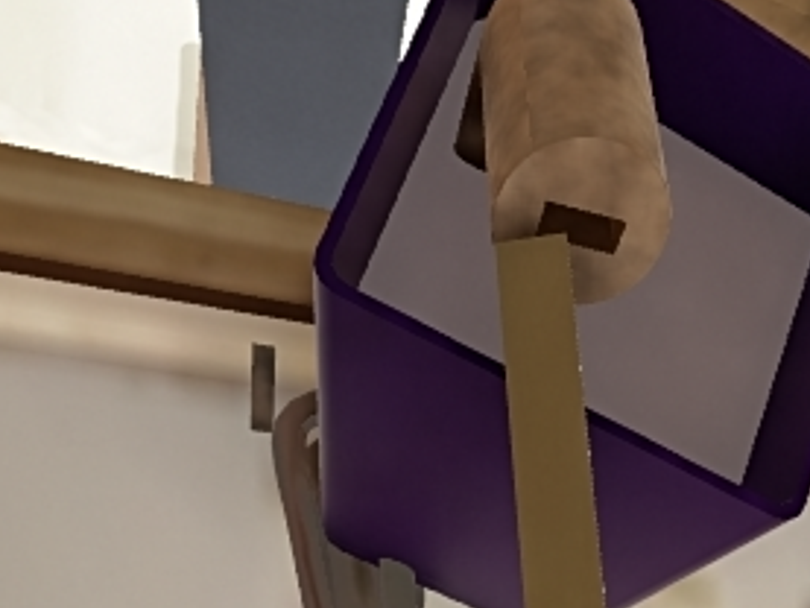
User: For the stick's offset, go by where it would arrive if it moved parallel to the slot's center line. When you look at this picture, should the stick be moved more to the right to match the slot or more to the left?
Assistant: right

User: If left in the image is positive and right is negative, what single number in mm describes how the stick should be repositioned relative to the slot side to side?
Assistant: -6.4 mm

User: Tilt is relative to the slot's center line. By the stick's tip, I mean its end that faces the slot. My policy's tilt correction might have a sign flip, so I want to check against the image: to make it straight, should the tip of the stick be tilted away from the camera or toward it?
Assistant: The tip should be tilted away from the camera.

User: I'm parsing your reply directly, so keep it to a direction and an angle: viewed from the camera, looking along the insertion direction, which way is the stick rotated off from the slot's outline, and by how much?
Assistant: counterclockwise 24°

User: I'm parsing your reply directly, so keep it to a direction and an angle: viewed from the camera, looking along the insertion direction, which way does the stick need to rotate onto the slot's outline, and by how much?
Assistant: clockwise 24°

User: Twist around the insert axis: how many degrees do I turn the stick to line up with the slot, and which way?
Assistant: 24°, clockwise
